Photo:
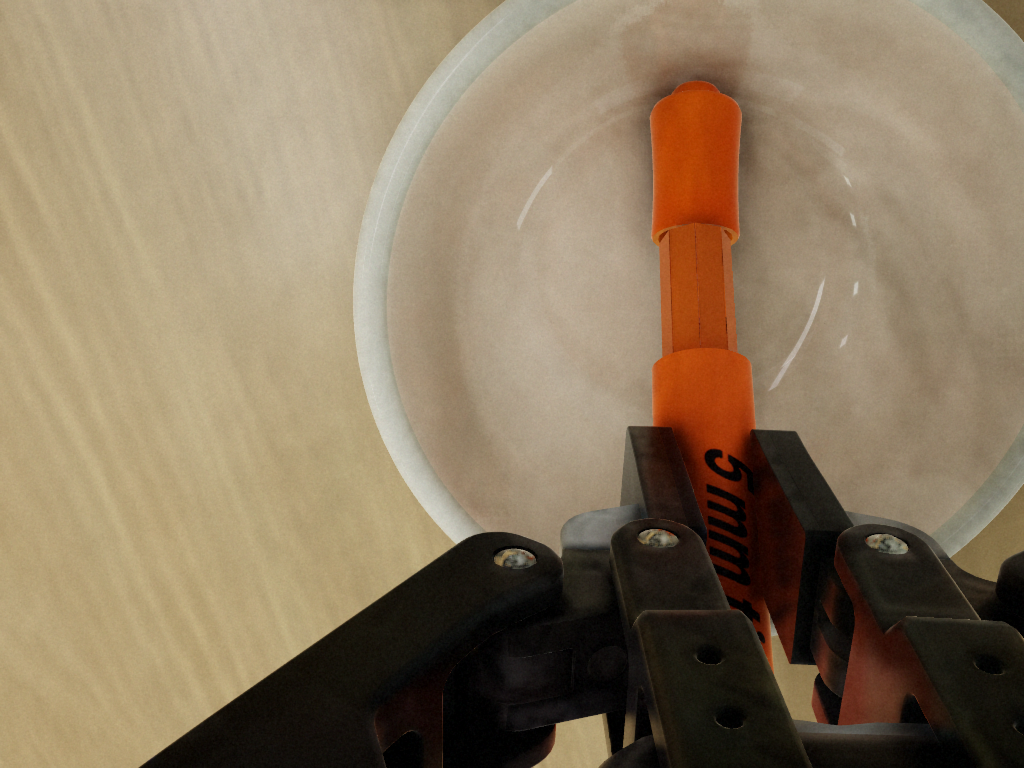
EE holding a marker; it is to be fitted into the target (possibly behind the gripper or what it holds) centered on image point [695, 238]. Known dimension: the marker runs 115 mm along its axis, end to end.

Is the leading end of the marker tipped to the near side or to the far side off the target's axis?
Far side

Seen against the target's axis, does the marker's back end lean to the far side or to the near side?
Near side

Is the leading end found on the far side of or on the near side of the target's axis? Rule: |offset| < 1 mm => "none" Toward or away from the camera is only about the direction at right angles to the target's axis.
Near side

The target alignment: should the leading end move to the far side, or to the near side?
Far side

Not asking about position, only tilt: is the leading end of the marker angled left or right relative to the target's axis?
Left

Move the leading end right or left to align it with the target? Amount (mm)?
Right, 0.1 mm

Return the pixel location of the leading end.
(694, 242)

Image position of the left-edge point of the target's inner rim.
(657, 239)

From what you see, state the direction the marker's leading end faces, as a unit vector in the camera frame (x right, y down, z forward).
[0.04, -0.91, 0.41]

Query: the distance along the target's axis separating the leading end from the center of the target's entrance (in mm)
4.4 mm

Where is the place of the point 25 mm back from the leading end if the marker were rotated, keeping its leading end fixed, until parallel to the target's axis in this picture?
(694, 368)

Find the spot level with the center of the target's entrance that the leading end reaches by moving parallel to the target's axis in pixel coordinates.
(694, 220)

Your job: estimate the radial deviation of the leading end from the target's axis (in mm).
10.0 mm
